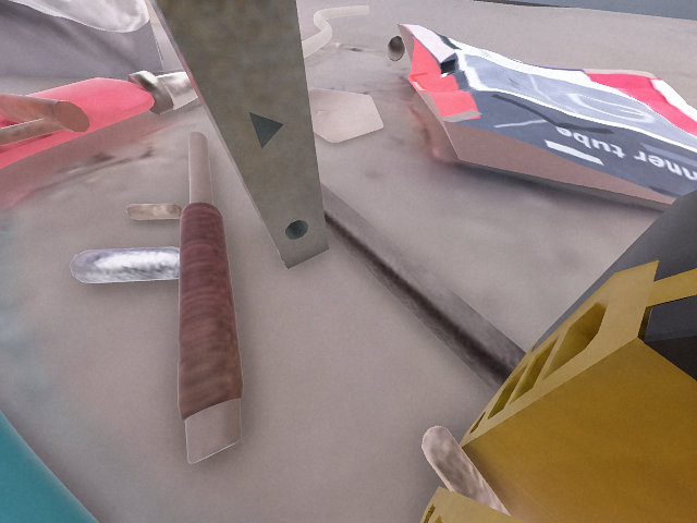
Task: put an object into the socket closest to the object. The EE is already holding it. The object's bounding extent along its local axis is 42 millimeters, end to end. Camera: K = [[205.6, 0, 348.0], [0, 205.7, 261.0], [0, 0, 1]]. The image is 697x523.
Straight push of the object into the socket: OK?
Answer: Not yet. Swing the object's rear end 3° left and 23° towards the camera, pivoting on its leading end. Move the object 3 mm towards the camera. Then slide it straight in.
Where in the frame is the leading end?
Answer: (433, 438)
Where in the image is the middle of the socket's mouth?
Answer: (297, 230)
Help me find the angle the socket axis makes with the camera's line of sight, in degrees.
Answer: 48°
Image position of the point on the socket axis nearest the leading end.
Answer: (434, 442)
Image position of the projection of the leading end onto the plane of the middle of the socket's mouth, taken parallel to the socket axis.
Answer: (299, 233)
